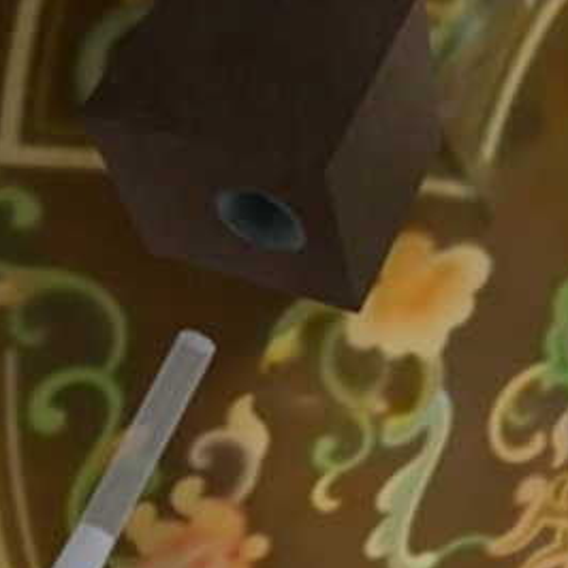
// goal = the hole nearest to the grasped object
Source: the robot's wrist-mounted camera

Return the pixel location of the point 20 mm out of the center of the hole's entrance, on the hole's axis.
(183, 354)
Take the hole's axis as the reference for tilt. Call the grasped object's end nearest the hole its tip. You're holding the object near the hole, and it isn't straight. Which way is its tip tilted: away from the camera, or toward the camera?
away
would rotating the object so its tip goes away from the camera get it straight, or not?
no
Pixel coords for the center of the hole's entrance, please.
(259, 219)
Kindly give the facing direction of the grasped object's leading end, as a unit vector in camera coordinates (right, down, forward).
[0.45, -0.84, 0.31]
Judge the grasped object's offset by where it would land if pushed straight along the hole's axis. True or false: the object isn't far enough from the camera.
False
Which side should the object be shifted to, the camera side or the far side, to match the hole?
The camera side, 9 mm.
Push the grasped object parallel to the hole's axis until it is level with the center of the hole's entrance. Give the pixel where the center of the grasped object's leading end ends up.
(247, 252)
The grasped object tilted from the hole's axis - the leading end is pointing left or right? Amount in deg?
Left, 1.3°
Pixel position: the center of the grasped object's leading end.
(197, 341)
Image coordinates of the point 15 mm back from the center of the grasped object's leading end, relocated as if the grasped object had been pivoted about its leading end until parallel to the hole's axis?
(140, 443)
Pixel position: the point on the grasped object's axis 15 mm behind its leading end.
(143, 443)
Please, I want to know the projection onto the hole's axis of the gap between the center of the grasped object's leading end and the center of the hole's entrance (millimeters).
14 mm
